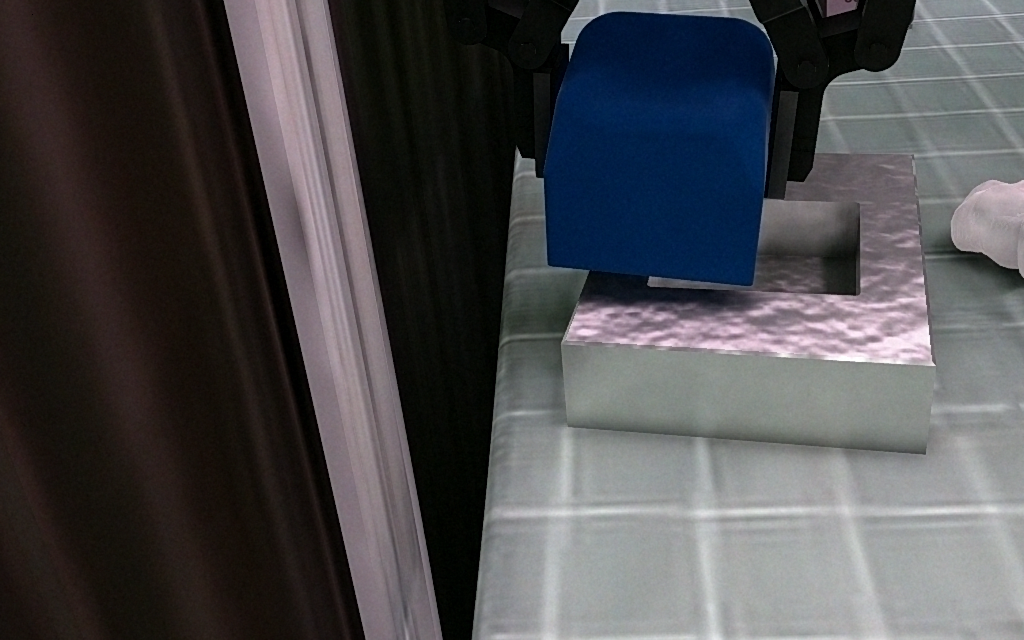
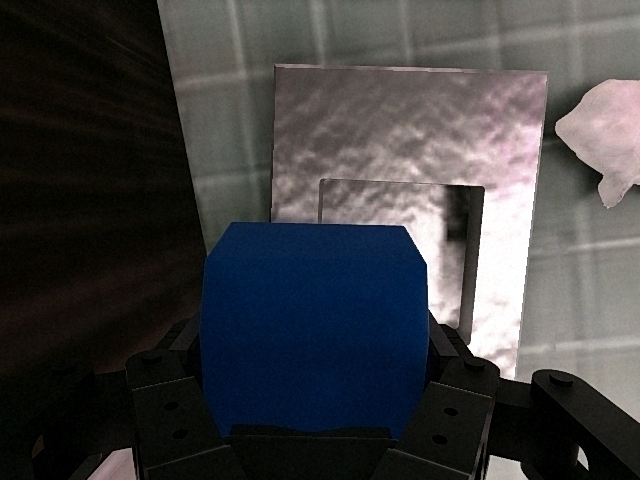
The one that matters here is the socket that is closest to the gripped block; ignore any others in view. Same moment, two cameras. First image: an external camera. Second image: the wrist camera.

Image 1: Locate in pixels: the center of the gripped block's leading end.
(660, 212)
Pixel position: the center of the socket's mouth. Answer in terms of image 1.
(758, 242)
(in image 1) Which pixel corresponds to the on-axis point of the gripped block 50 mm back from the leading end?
(666, 79)
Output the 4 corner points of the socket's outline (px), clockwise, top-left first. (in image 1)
(673, 197), (859, 202), (860, 295), (646, 286)
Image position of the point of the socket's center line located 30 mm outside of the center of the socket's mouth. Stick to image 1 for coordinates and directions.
(760, 160)
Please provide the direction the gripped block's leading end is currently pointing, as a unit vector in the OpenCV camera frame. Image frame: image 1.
[0.06, 0.72, 0.69]
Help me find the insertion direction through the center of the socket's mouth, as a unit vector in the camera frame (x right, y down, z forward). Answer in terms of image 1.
[0.09, 0.85, 0.51]
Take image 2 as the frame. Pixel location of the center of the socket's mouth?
(395, 262)
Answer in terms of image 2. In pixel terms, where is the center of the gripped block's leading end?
(316, 303)
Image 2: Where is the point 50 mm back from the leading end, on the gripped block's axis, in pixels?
(313, 386)
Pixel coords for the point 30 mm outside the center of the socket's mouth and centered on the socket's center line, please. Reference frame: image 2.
(402, 278)
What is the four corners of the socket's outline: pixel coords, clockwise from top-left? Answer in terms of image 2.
(319, 178), (485, 186), (470, 346), (312, 334)
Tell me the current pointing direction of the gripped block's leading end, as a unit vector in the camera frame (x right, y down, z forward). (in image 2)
[0.01, -0.32, 0.95]
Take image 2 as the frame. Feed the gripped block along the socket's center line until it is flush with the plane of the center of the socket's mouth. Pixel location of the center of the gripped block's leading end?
(320, 292)
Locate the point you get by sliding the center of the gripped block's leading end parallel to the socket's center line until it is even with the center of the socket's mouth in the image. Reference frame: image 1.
(661, 259)
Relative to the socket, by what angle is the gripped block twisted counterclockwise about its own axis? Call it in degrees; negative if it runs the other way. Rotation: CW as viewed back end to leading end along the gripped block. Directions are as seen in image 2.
+1.0
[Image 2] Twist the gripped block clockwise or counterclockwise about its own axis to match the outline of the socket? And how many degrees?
Clockwise, 1.0 deg
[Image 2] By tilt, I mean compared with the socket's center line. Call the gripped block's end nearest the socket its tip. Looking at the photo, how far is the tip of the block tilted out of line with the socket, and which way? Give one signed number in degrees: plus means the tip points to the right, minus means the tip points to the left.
-4.4°
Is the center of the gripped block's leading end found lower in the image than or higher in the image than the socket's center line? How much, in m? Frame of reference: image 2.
Lower, 0.0130 m
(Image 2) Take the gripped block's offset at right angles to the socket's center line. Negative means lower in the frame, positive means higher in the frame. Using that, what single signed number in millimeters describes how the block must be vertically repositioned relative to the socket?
+13.0 mm
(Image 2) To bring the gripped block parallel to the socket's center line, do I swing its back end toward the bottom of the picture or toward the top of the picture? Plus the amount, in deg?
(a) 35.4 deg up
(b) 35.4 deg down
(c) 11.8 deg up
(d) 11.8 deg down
c
